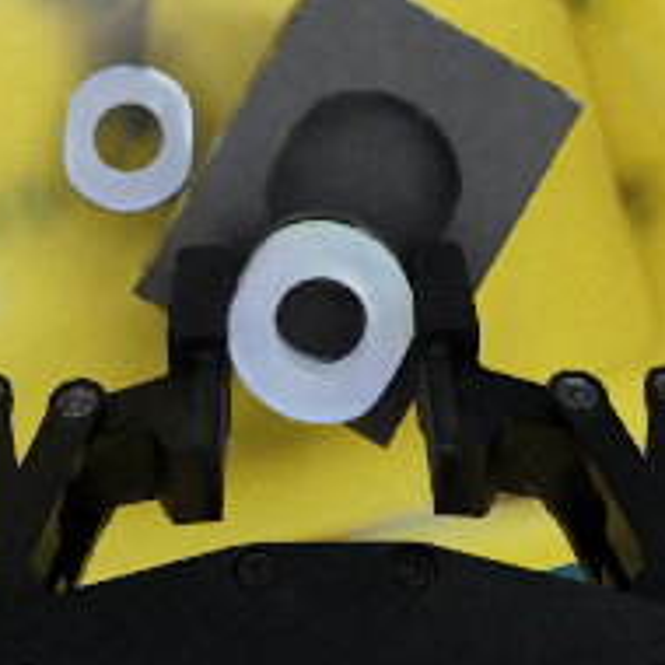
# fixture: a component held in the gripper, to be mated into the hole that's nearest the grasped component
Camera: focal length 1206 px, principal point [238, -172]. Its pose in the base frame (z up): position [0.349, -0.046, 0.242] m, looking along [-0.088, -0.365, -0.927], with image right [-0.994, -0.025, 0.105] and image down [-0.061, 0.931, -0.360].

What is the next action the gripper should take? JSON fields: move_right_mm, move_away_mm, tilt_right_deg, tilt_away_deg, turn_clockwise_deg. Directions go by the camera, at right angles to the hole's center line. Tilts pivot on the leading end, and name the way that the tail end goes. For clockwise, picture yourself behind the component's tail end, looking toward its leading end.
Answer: {"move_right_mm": 8.3, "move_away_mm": -14.6, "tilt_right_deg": -1, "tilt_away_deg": -1, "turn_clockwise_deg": 0}
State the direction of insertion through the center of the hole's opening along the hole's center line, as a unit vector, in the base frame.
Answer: [-0.14, -0.31, -0.94]
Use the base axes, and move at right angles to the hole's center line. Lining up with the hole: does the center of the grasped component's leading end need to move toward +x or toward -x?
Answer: -x
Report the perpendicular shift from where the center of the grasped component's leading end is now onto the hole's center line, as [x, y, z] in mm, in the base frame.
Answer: [-5.7, -14.7, 5.8]
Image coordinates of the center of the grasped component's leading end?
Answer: [318, 302]
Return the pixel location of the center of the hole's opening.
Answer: [361, 190]
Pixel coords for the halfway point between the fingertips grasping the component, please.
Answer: [319, 304]
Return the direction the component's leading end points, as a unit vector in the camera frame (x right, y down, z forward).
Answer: [0.04, 0.05, 1.00]
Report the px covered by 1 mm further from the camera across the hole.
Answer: 6.7
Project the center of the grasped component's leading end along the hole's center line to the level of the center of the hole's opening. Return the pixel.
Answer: [318, 293]
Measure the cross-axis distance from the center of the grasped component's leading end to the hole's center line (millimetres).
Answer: 16.8 mm
